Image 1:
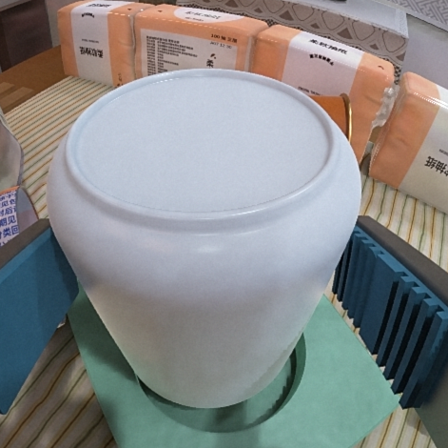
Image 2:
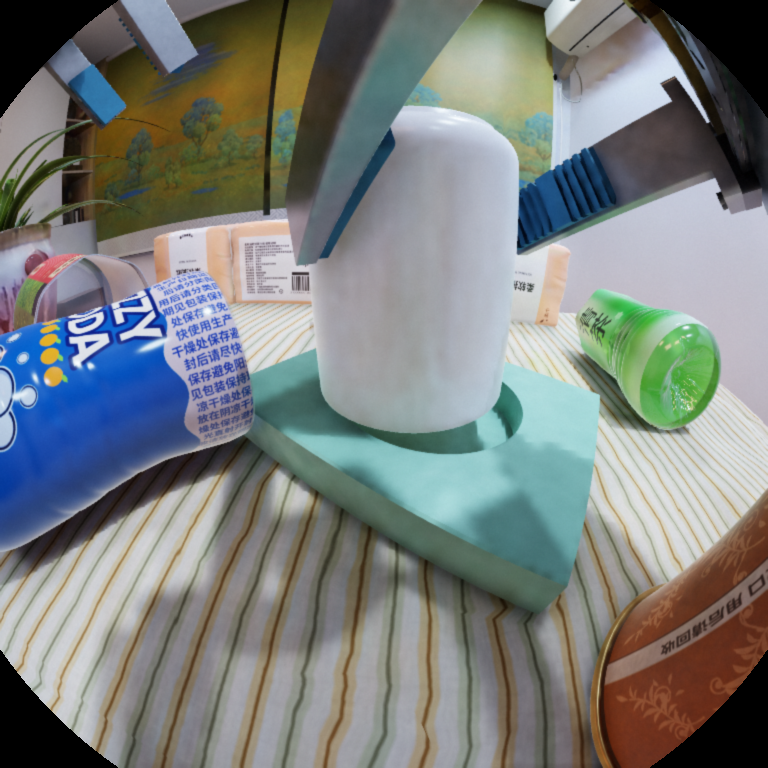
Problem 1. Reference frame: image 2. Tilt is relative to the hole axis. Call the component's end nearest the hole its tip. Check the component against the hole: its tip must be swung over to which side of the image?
Left
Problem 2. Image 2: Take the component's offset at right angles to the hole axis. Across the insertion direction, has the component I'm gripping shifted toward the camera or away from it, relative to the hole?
It has shifted away from the camera.
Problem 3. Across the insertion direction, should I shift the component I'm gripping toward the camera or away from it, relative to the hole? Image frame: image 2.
I should shift it toward the camera.
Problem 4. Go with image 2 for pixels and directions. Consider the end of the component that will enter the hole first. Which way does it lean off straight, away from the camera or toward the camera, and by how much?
Away from the camera, 2°
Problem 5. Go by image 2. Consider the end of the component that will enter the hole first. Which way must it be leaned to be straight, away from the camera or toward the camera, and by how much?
Toward the camera, 2°
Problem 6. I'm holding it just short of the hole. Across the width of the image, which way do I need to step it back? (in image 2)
To the right.
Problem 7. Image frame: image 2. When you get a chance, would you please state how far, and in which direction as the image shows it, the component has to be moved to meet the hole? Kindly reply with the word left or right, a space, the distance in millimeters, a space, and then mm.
right 9.5 mm
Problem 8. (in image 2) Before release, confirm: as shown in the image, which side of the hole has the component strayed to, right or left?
Left
